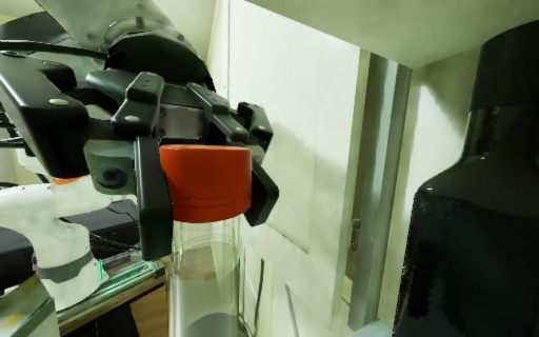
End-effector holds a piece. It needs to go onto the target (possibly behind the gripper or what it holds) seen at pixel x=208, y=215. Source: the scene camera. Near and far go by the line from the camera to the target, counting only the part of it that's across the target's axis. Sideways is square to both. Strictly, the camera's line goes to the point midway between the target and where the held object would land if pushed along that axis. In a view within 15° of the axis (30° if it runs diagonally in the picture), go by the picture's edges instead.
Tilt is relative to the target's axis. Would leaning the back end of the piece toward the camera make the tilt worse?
Yes
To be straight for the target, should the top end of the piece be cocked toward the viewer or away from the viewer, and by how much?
Away from the viewer, 2°
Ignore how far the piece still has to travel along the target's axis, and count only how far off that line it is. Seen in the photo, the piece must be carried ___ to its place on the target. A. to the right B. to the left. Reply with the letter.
B
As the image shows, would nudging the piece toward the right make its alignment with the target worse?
Yes
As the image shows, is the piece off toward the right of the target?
Yes
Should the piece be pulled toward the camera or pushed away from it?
pushed
